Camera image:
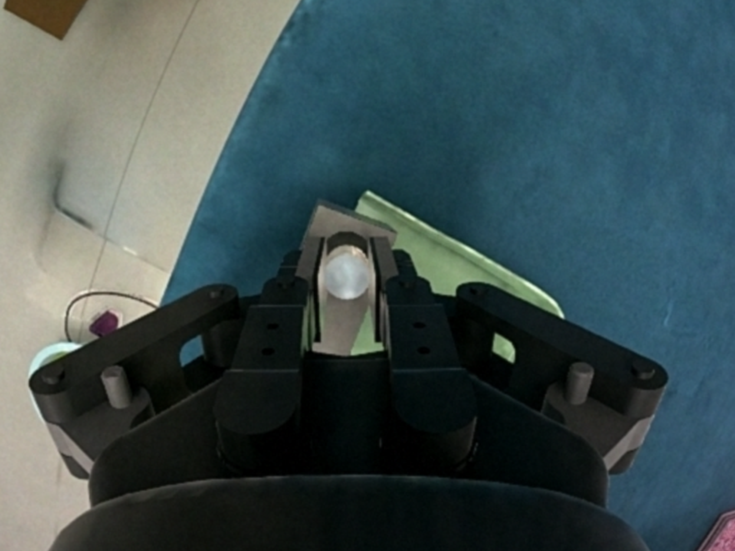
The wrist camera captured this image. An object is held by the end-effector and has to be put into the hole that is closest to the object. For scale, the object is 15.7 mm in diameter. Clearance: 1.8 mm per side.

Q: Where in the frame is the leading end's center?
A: (346, 266)
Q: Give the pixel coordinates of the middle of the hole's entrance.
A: (346, 257)
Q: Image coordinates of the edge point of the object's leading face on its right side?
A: (368, 265)
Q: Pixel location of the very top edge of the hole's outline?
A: (345, 231)
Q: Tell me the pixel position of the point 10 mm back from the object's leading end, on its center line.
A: (346, 272)
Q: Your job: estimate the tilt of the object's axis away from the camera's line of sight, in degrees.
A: 13°
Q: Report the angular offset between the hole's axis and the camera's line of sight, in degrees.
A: 12°
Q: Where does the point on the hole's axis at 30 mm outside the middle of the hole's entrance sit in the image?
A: (352, 277)
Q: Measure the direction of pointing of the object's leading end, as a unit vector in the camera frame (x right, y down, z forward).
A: [-0.04, -0.10, 0.99]
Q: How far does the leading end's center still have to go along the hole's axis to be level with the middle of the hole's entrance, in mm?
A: Hard to tell from nearly end-on: about 0 to 6 mm. A side view would settle it.
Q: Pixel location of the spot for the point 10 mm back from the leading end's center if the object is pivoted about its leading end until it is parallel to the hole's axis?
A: (348, 272)
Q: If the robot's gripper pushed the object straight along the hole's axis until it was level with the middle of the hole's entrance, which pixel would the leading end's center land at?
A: (346, 264)
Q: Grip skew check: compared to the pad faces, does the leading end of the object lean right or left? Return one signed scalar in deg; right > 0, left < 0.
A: -1
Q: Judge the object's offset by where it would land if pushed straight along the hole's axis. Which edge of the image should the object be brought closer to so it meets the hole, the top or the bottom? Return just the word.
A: top
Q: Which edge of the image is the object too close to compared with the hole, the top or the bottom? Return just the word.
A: bottom
